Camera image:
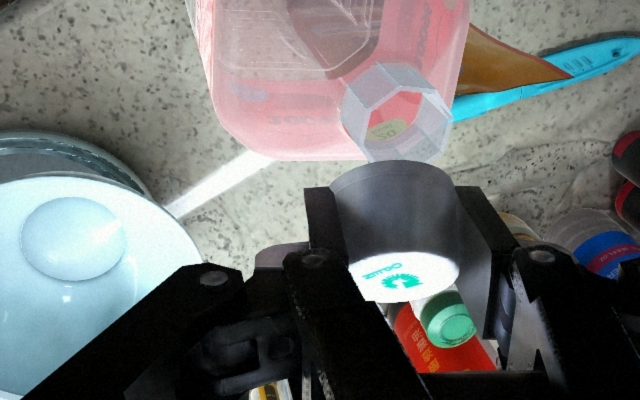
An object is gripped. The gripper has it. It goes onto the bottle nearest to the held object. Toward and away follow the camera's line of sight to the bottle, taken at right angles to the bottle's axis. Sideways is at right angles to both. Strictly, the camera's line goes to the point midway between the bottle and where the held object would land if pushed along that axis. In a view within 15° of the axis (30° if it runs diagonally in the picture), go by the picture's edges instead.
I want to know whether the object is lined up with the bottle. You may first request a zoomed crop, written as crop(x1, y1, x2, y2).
crop(230, 30, 530, 330)
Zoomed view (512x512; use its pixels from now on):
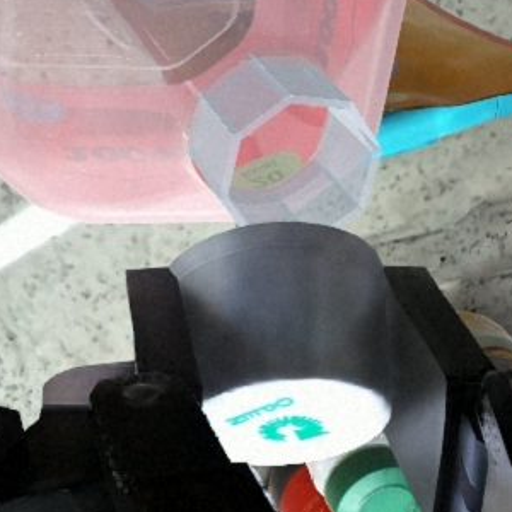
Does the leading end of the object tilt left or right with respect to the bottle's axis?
Right
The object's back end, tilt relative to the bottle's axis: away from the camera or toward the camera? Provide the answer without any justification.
Away
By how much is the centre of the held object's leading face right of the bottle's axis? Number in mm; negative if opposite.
-13.5
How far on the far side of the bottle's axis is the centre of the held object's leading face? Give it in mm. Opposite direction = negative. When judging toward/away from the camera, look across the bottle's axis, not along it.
+1.6
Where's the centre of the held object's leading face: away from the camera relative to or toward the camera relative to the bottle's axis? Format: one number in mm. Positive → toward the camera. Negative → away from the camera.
-1.6
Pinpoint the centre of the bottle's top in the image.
[300, 174]
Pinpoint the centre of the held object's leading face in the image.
[270, 281]
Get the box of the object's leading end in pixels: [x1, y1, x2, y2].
[160, 220, 382, 334]
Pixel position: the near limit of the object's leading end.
[210, 234]
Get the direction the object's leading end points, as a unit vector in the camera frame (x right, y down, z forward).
[-0.04, -0.86, 0.51]
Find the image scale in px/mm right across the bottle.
6.4
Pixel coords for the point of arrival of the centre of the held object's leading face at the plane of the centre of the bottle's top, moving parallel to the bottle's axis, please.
[238, 233]
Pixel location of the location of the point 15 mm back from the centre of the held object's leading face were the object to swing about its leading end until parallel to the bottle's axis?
[305, 334]
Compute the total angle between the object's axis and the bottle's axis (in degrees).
31
